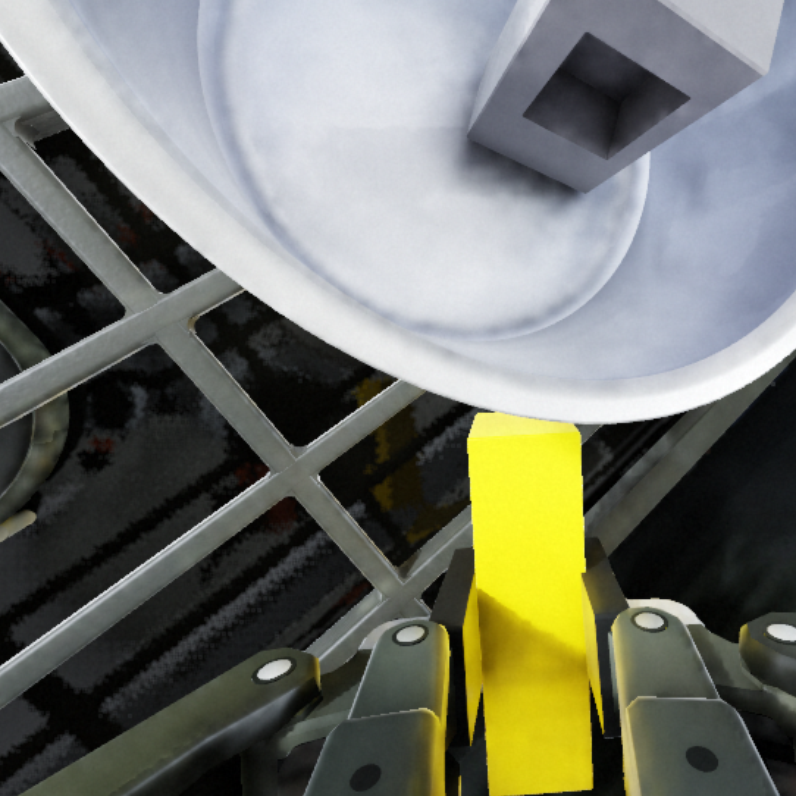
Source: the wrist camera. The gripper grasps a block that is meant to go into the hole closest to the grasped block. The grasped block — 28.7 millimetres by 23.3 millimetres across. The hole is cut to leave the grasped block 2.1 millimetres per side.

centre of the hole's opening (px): (598, 107)
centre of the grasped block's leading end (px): (521, 421)
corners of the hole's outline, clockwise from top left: (586, 30), (691, 98), (607, 160), (521, 116)
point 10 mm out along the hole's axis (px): (589, 146)
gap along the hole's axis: 77.7 mm
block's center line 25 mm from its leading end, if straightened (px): (496, 525)
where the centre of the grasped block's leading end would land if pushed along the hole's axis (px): (595, 115)
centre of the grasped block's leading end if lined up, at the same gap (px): (522, 422)
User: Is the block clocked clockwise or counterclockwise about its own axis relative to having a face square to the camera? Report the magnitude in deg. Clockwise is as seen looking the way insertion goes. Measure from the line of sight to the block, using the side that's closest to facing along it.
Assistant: 1.6 degrees clockwise
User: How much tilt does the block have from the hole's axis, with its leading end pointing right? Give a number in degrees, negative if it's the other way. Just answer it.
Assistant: -16.2
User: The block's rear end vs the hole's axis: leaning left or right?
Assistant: right
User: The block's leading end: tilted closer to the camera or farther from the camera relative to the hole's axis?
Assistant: closer
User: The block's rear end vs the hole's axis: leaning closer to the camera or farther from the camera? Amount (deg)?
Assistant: 10.0 degrees farther
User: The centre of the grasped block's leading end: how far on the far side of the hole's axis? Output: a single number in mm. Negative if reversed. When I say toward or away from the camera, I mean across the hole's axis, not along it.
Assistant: 2.9
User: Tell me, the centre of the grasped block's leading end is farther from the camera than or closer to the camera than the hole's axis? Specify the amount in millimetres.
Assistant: 2.9 mm farther
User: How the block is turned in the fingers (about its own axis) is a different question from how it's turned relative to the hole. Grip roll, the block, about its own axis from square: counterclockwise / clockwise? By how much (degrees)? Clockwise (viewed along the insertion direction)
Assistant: 1.9 degrees clockwise
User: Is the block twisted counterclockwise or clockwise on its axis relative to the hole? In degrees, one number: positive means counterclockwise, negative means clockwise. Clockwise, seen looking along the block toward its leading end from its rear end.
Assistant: 20.3
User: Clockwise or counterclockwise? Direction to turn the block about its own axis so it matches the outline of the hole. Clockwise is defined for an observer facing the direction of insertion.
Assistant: clockwise
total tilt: 19.0 degrees
